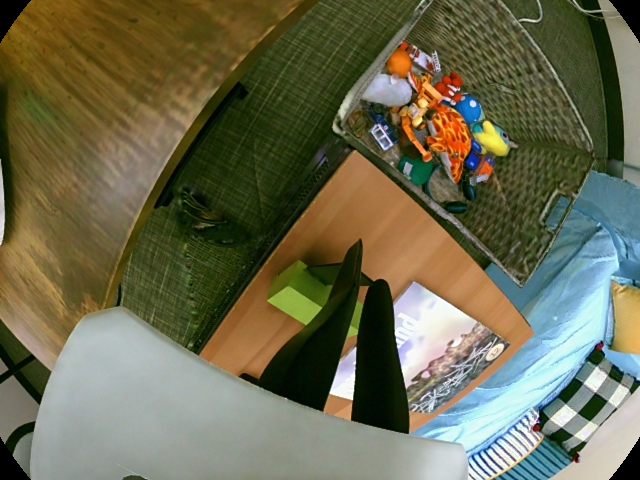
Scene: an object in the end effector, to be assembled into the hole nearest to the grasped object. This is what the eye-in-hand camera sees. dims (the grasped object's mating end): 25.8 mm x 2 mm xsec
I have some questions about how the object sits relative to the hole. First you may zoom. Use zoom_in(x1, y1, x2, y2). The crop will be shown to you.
zoom_in(280, 200, 390, 310)
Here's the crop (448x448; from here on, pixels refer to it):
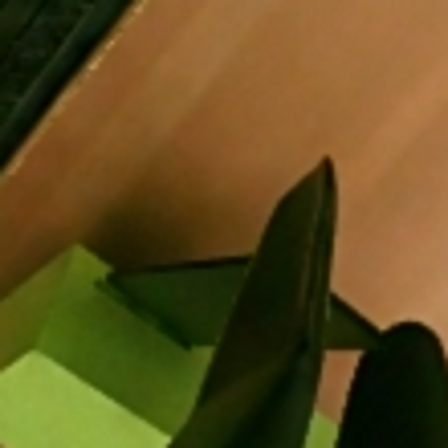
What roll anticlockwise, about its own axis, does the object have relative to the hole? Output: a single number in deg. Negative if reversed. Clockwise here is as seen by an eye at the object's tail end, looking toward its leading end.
-1
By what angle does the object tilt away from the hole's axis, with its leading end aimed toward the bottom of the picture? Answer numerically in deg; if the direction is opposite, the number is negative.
-13
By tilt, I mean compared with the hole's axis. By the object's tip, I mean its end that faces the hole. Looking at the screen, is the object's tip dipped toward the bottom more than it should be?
No
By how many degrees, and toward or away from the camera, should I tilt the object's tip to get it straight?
24 degrees, toward the camera.
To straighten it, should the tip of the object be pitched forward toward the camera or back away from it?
The tip should be pitched forward toward the camera.
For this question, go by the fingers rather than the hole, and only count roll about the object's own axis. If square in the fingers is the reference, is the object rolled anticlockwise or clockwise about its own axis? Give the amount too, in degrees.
0°
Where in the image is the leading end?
(150, 309)
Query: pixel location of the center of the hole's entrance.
(144, 315)
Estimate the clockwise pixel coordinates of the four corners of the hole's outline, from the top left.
(97, 276), (193, 344), (190, 353), (93, 286)
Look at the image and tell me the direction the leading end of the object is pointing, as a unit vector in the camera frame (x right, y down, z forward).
[-0.44, 0.14, 0.89]
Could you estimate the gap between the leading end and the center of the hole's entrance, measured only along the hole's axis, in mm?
2
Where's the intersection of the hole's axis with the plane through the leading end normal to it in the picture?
(150, 312)
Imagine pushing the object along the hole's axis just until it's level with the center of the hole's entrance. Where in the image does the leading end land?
(145, 313)
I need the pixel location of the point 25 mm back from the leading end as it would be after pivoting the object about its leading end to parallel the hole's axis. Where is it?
(228, 258)
